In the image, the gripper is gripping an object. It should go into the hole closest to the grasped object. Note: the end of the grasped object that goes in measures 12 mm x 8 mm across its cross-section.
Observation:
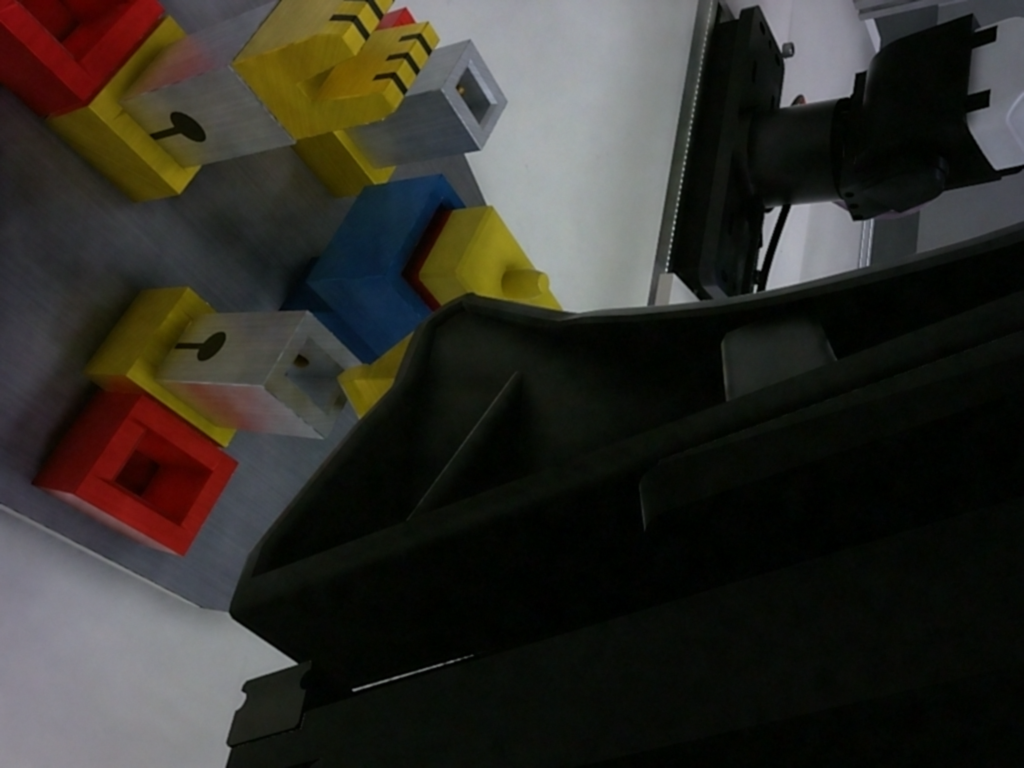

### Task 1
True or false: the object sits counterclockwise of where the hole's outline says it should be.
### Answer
False.
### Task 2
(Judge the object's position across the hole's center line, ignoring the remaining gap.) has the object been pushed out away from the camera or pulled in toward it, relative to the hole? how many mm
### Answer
pushed out away from the camera, 8 mm
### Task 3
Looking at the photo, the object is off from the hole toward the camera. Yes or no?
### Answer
No
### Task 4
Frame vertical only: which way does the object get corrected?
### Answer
Toward the top
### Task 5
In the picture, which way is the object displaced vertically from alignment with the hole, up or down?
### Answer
Down
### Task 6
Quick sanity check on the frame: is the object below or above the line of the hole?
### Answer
Below
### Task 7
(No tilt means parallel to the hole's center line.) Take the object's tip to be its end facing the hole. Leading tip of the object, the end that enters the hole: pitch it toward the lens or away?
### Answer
Toward the lens
